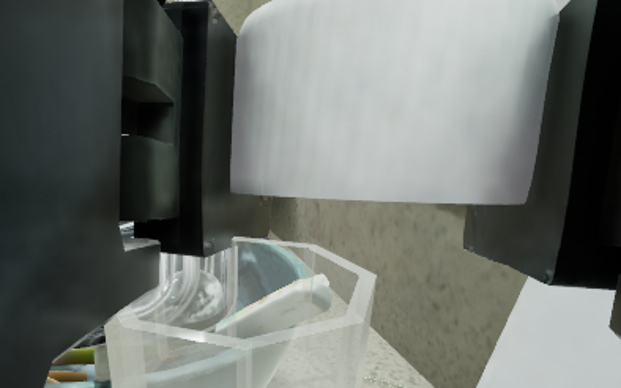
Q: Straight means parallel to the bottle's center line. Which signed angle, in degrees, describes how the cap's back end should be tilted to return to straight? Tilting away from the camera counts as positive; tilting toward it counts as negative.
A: -12°

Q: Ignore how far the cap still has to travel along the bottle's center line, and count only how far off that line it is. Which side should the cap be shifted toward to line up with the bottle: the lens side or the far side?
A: the lens side

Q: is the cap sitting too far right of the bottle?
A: yes

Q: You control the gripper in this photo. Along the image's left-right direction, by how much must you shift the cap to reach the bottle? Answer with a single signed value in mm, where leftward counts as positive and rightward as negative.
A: +12.0 mm

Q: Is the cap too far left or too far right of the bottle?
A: right
